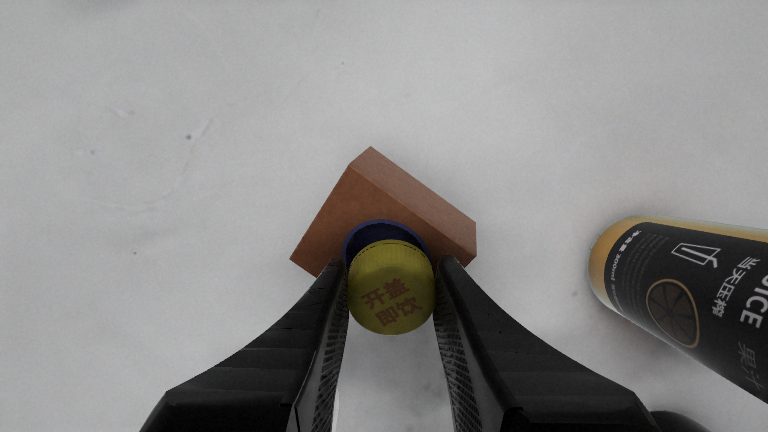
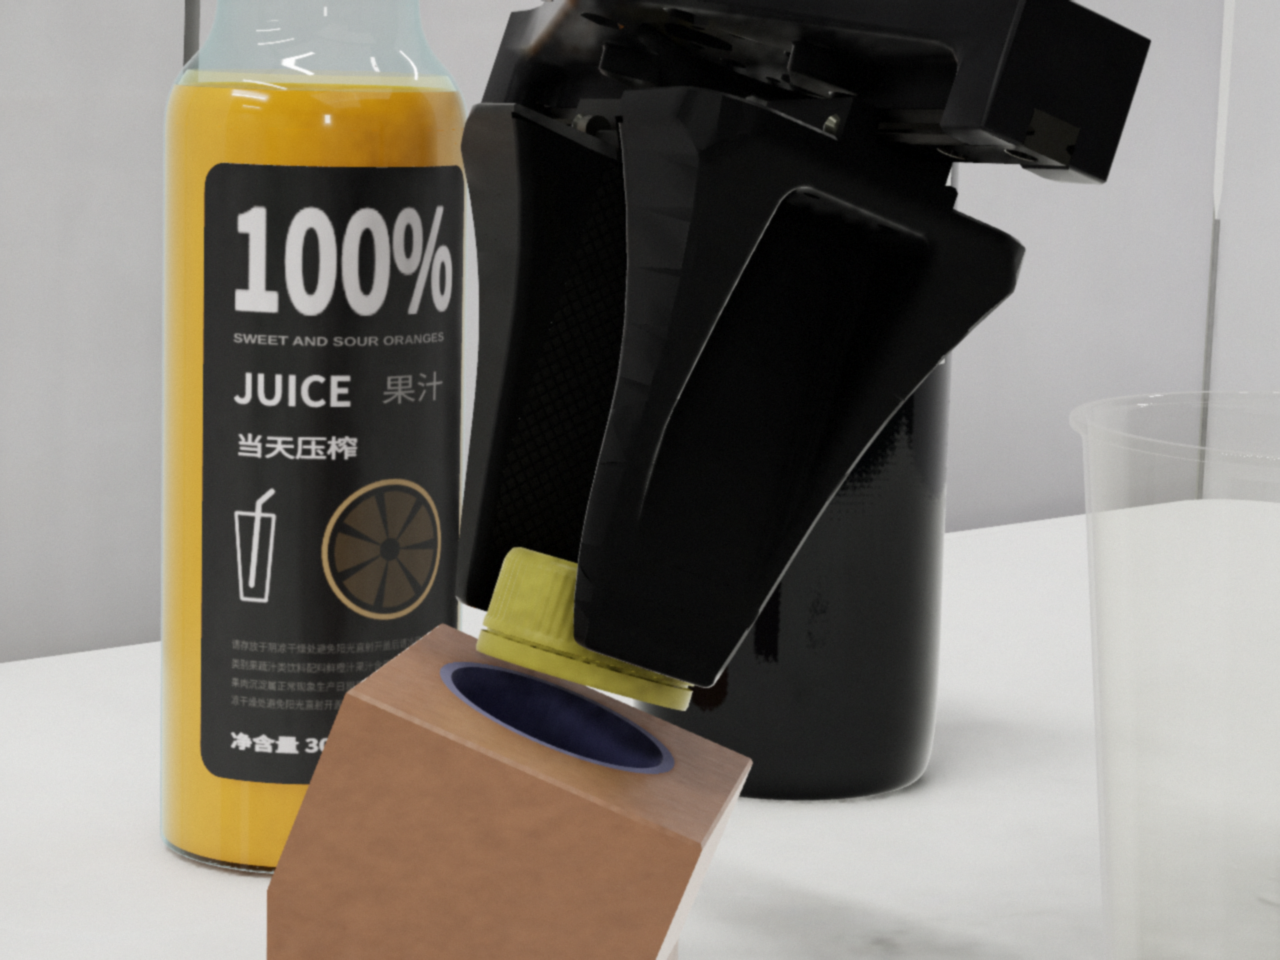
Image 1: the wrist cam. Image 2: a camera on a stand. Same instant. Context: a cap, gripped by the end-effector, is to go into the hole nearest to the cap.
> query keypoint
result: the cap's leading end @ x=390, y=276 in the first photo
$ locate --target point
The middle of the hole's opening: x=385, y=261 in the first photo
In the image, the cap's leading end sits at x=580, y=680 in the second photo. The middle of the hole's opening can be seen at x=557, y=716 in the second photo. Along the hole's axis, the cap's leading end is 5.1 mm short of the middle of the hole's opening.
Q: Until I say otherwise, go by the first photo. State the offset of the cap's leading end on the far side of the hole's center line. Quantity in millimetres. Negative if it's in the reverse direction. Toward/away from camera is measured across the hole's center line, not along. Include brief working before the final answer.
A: The first photo: leading end at x=390, y=276, hole at x=385, y=261
The second photo: leading end at x=580, y=680, hole at x=557, y=716
Let g be the gap along the axis, d the offset away from the first photo's camera, and s the offset to the right in the first photo
s ≈ 4.0 mm
In the first photo it looks 4.2 mm out along the axis: 0.55 g + 0.83 d - 0.02 s = 4.2
In the second photo it looks 5.9 mm out along the axis: 0.97 g + 0.04 d + 0.24 s = 5.9
Solving: g = 5.0 mm, d = 1.8 mm
So: 1.8
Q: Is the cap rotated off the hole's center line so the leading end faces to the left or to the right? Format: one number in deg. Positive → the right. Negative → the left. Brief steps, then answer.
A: Leading end at x=390, y=276
10 mm back along its center line: x=391, y=292
If it were straight, that would be at x=384, y=292
The difference has a component of 6.1 px to the right
At about 2.93 px/mm, that's 6.1 / 2.93 = 2.1 mm
Its rear end leans asin(2.1 / 10) = 12° that way, so its leading end points to the left
So: -12
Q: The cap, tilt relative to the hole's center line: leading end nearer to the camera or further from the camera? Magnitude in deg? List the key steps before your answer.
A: Leading end at x=390, y=276
10 mm back along its center line: x=391, y=292
If it were straight, that would be at x=384, y=292
The difference has a component of 1.7 px nearer to the camera
At about 2.34 px/mm, that's 1.7 / 2.34 = 0.7 mm
Its rear end leans asin(0.7 / 10) = 4° that way, so its leading end points further from the camera
So: further, 4 degrees
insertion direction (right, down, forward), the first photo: [0.22, -0.40, 0.89]
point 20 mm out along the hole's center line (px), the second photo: x=611, y=585
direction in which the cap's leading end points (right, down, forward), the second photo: [-0.28, 0.96, -0.03]
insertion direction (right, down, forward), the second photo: [-0.38, 0.91, 0.16]
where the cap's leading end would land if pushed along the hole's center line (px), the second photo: x=567, y=712
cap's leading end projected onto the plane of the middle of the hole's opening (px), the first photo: x=393, y=268
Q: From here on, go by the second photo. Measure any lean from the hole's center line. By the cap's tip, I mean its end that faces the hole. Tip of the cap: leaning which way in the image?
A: Right
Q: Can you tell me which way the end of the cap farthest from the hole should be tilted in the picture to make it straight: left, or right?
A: Right
